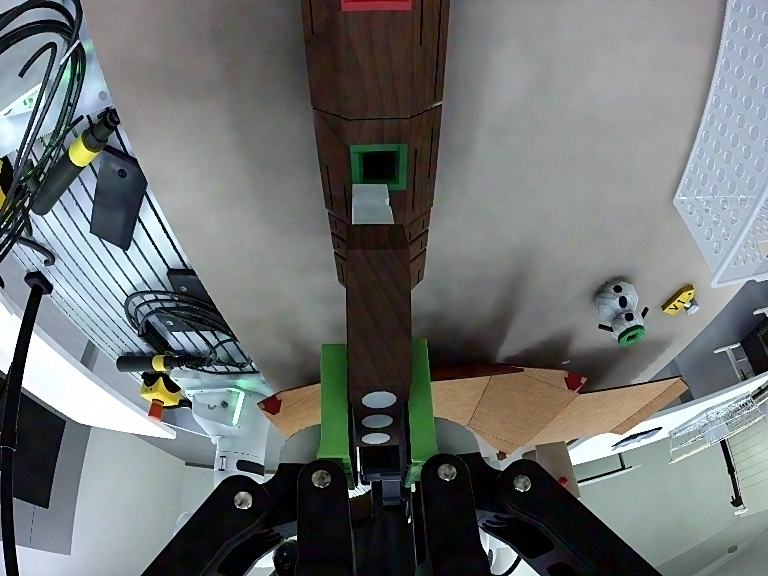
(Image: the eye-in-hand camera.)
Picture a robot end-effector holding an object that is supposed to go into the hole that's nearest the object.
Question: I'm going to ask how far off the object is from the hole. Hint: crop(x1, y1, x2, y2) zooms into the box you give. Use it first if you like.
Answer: crop(280, 110, 460, 290)
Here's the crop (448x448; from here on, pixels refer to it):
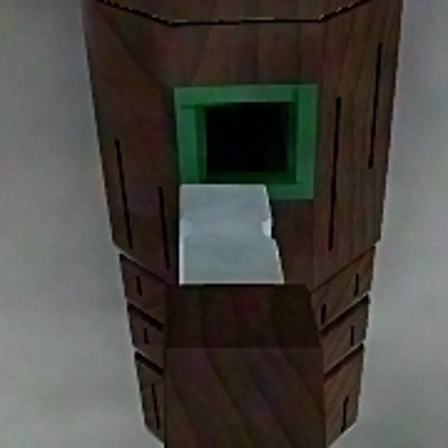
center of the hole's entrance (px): [246, 145]
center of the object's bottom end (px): [220, 210]
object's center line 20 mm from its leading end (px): [227, 283]
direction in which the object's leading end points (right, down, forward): [-0.08, -0.68, 0.73]
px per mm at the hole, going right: 6.6
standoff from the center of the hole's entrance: 10.4 mm
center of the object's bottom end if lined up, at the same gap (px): [249, 182]
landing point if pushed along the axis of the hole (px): [219, 171]
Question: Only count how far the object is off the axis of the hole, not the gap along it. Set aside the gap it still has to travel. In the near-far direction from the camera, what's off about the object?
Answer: It's too far from the camera.
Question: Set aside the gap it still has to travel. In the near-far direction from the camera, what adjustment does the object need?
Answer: Move it nearer the camera.
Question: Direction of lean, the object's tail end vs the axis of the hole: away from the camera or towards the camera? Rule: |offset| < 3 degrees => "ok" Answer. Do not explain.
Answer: towards
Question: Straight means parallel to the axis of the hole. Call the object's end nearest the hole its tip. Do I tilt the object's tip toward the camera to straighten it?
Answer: Yes.
